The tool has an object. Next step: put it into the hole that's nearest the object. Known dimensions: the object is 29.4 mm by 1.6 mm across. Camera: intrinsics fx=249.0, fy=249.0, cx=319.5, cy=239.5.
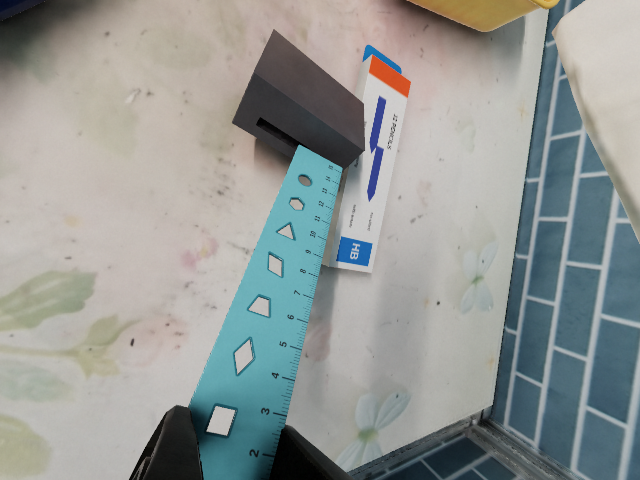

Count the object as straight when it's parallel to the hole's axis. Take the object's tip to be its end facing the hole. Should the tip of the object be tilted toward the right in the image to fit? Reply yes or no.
no
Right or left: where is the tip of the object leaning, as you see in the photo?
right
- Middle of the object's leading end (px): [320, 157]
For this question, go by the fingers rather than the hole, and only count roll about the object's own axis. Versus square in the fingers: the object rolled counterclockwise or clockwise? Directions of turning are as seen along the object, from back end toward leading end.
Counterclockwise
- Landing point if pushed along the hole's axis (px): [322, 145]
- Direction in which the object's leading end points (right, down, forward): [0.19, -0.80, 0.57]
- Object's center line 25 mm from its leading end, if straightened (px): [317, 187]
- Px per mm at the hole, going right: 1.7
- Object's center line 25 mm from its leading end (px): [312, 185]
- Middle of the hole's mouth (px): [283, 137]
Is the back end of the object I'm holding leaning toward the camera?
Yes.
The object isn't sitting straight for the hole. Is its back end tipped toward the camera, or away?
Toward
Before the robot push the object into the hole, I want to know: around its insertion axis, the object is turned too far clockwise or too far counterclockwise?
Too far counterclockwise
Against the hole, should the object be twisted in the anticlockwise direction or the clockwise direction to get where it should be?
clockwise
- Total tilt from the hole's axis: 7.3°
